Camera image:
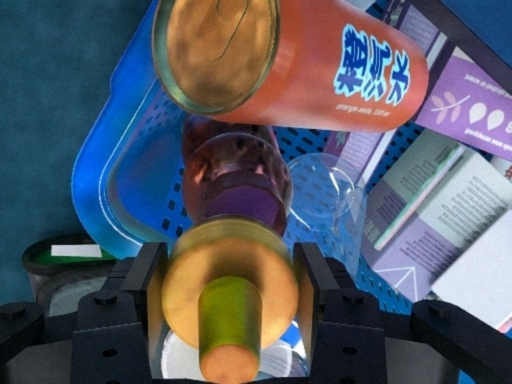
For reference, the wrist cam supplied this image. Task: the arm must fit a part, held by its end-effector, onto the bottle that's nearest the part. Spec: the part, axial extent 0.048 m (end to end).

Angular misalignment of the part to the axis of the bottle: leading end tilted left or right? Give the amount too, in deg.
3 degrees right
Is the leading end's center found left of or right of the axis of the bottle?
Left
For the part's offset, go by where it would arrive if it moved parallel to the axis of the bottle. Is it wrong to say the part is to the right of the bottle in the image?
Yes
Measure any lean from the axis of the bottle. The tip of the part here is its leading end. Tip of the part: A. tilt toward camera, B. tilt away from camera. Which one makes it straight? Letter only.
A
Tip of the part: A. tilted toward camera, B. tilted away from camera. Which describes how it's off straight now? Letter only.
B
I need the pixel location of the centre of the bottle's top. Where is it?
(243, 223)
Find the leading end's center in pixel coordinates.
(230, 269)
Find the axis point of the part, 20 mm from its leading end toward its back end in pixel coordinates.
(230, 303)
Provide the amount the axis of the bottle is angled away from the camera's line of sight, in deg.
25
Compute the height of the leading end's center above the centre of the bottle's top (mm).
34.9
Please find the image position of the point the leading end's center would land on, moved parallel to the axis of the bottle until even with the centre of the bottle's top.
(225, 224)
